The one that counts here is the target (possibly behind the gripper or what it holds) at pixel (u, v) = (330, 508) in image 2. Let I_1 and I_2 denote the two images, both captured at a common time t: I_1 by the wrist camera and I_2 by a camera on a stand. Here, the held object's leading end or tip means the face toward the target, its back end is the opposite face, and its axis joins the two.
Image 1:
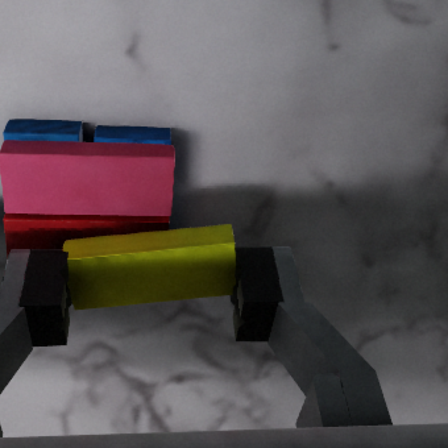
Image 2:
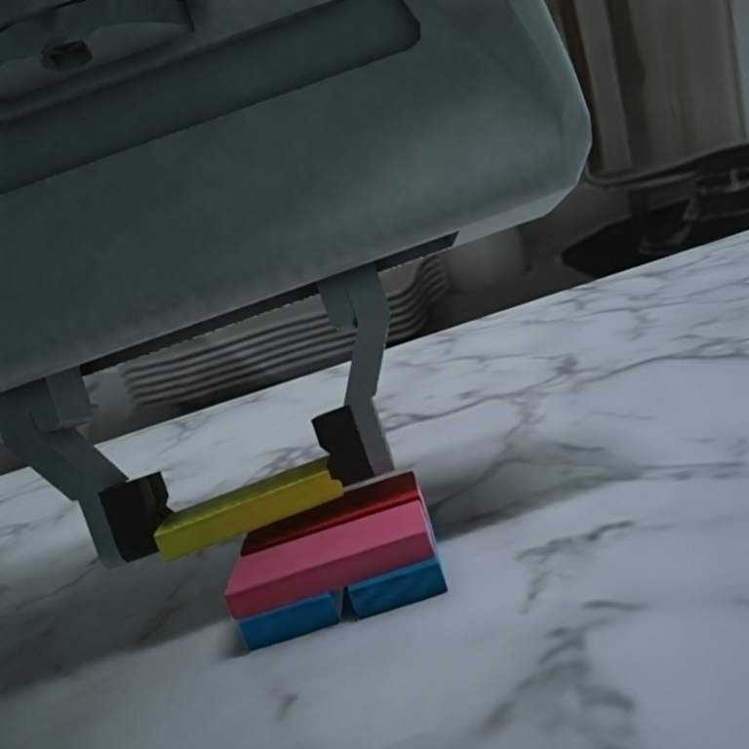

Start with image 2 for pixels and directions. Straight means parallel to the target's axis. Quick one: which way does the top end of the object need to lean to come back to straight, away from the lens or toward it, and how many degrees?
Toward the lens, 3.8°
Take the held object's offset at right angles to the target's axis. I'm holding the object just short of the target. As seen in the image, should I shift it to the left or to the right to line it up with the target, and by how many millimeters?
To the right, 17 mm
